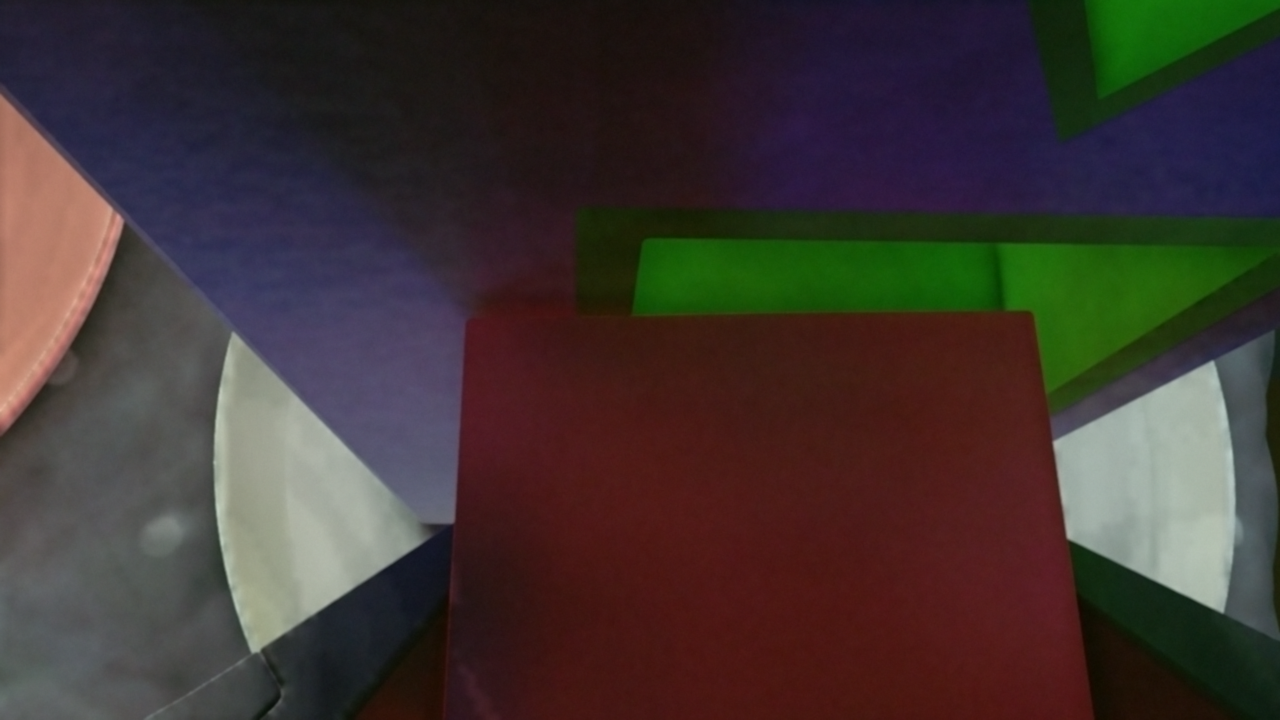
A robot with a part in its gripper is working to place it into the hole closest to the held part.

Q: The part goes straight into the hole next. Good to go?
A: No. Tilt the part's back end 2° further from the camera, pivoting on its leading end. Roll it 5° clockwise, as seen from its back end. Move the part 1.54 cm to the right and 0.80 cm nearer to the camera. Then guide it straight in.

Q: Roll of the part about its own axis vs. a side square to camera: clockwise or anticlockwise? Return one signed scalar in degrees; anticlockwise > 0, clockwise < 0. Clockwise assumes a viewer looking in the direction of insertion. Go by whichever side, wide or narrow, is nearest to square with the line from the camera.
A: -4

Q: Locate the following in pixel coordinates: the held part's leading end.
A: (731, 398)

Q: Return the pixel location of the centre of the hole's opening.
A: (877, 347)

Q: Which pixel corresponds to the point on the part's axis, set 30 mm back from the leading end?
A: (741, 684)

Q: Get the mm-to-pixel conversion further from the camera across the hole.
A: 3.1

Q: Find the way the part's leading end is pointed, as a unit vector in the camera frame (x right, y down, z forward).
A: [0.00, -0.94, 0.33]

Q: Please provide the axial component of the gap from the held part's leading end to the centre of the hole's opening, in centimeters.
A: 0.22 cm

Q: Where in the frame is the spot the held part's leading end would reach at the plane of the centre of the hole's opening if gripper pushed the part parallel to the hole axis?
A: (730, 378)
